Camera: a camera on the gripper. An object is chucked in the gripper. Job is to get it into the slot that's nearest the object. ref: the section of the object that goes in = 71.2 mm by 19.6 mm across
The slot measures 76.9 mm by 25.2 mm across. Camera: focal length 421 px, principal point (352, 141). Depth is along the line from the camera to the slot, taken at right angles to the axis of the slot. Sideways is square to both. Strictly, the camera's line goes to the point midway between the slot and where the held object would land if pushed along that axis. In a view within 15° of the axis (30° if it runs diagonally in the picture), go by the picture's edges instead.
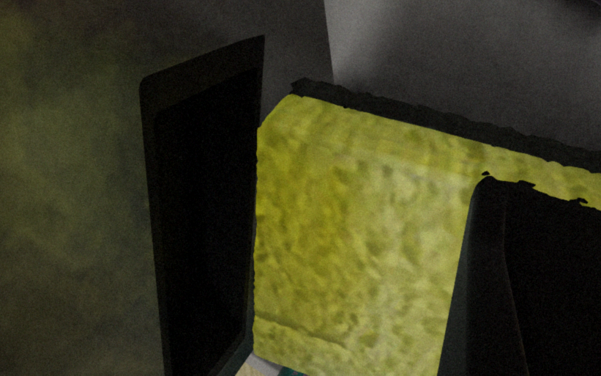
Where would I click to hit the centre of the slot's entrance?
(212, 258)

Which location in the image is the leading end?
(266, 229)

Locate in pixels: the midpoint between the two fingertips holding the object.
(465, 284)

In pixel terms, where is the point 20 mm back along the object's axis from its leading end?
(350, 255)

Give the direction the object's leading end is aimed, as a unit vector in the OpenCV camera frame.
[-0.95, -0.26, 0.15]

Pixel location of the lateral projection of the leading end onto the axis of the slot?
(230, 267)

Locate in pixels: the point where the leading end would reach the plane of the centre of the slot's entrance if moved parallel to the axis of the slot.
(249, 222)

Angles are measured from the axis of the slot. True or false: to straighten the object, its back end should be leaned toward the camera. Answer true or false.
true

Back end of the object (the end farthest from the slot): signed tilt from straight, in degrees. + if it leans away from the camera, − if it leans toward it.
5°

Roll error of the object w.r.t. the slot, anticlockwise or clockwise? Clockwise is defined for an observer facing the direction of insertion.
anticlockwise

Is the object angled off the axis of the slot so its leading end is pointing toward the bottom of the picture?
yes

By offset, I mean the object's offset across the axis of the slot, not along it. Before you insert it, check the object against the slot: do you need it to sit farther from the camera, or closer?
Closer

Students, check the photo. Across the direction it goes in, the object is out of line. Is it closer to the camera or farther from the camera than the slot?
Farther

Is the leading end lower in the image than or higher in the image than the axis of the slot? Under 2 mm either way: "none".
higher
